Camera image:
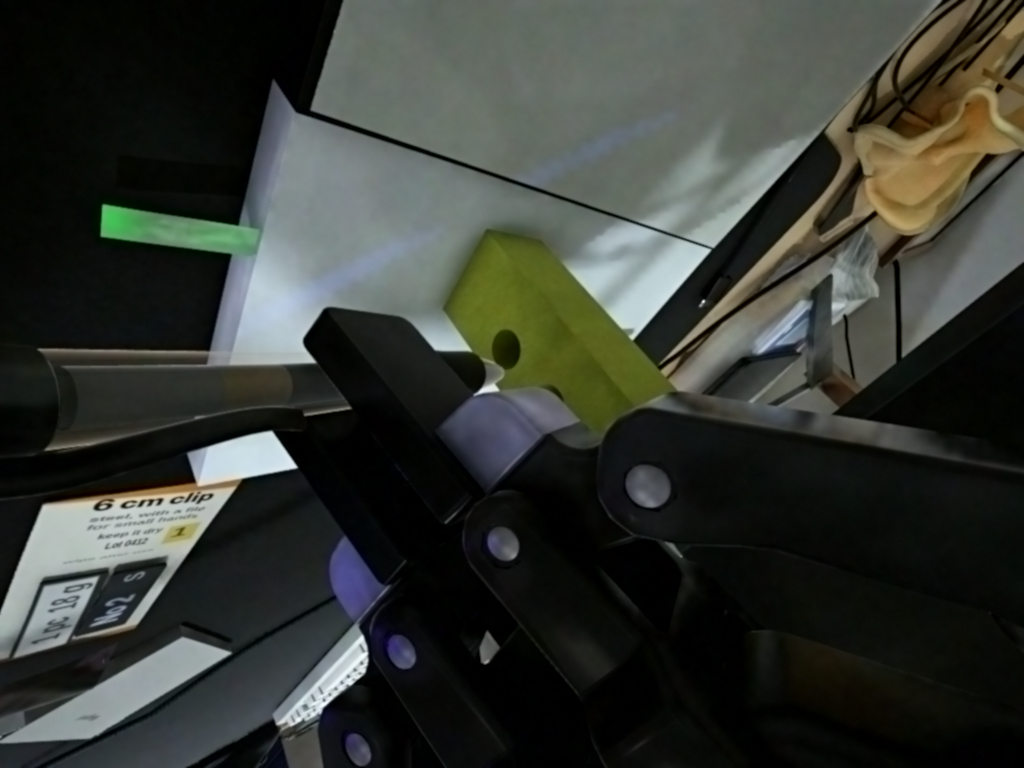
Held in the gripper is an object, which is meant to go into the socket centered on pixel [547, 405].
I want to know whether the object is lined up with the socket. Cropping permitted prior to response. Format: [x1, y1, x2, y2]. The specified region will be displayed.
[400, 300, 600, 500]
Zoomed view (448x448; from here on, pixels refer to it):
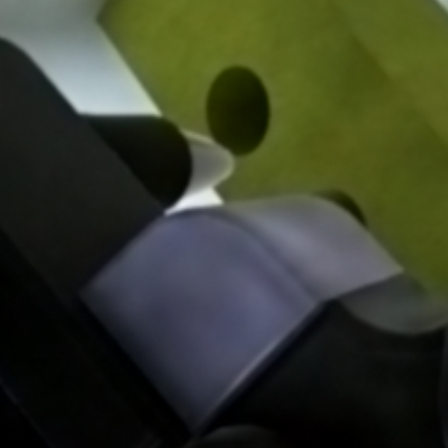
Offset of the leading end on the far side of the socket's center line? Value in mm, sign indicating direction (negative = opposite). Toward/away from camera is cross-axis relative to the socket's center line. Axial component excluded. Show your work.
Leading end at (220, 163), socket at (329, 236)
Gap along the axis ≈ 14.2 mm
Pushed straight in, it lands at (296, 157)
Its miss has a component of 23.6 px away from the camera
Scale that way ≈ 5.7 px/mm
Offset = 23.6 / 5.7 = 4.1 mm
Answer: 4.1
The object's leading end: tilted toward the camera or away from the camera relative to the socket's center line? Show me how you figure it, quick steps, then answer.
Leading end at (220, 163)
20 mm back along its center line: (138, 167)
If it were straight, that would be at (93, 173)
The difference has a component of 37.9 px toward the camera
At about 5.77 px/mm, that's 37.9 / 5.77 = 6.6 mm
Its back end leans asin(6.6 / 20) = 19° that way, so its leading end points away from the camera
Answer: Away
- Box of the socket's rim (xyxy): [293, 187, 368, 285]
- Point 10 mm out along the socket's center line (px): (278, 244)
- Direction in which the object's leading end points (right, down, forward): [0.42, -0.04, 0.91]
